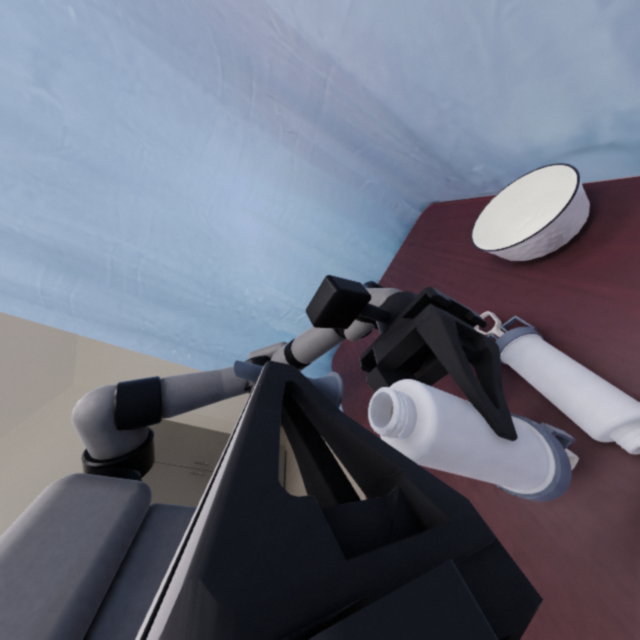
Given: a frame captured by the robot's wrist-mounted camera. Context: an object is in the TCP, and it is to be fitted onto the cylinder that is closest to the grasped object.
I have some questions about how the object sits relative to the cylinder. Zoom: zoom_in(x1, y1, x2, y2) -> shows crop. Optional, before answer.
zoom_in(210, 250, 450, 490)
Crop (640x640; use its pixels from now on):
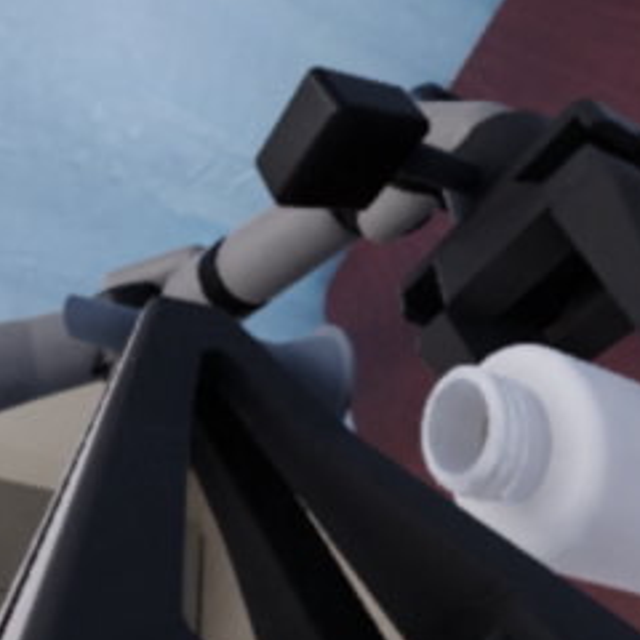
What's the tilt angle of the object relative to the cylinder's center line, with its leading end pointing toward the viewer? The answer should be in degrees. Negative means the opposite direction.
-5
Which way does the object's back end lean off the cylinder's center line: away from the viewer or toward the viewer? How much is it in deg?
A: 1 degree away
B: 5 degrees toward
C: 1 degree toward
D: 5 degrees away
B
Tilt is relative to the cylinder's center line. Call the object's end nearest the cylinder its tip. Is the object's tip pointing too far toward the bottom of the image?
No
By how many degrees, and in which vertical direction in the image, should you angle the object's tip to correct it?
2° down
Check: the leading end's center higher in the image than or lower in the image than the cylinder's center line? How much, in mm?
lower, 0.5 mm
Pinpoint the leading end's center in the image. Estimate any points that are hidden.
(321, 384)
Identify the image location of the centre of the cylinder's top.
(456, 424)
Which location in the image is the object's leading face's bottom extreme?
(305, 446)
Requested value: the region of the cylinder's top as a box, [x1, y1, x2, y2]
[419, 364, 500, 491]
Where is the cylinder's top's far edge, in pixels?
(421, 413)
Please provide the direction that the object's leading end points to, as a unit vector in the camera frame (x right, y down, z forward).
[0.86, 0.36, 0.37]
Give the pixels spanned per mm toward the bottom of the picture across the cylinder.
5.1
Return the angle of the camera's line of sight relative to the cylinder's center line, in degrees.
51 degrees
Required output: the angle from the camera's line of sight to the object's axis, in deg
59 degrees
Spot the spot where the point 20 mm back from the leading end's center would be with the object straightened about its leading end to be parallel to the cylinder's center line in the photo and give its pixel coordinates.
(225, 354)
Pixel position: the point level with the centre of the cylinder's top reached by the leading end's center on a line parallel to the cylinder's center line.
(455, 427)
